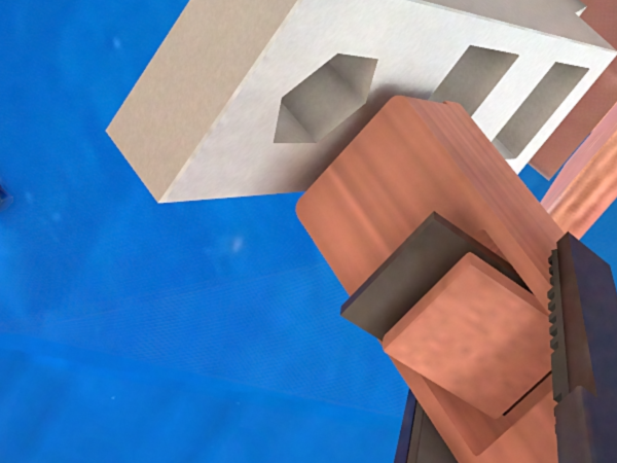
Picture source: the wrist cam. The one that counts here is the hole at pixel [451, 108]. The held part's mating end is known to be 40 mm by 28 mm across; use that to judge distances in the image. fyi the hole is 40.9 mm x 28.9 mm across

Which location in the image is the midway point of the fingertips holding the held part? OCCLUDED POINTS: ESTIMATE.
[506, 329]
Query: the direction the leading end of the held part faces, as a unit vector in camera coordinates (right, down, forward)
[-0.59, -0.70, 0.40]
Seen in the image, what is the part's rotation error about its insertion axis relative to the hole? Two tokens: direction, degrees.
clockwise 2.5
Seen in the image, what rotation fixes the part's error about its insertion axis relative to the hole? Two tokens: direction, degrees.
anticlockwise 2.5
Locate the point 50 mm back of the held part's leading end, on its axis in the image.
[498, 317]
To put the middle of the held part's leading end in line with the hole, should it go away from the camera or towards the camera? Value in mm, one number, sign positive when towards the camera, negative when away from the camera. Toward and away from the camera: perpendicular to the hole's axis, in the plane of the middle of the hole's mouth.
-20
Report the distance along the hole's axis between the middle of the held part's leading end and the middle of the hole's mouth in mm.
4 mm
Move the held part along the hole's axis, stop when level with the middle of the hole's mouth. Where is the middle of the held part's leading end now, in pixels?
[368, 141]
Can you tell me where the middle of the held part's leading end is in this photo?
[378, 152]
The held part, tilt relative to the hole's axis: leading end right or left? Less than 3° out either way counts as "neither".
right
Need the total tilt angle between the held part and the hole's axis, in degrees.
5.0°
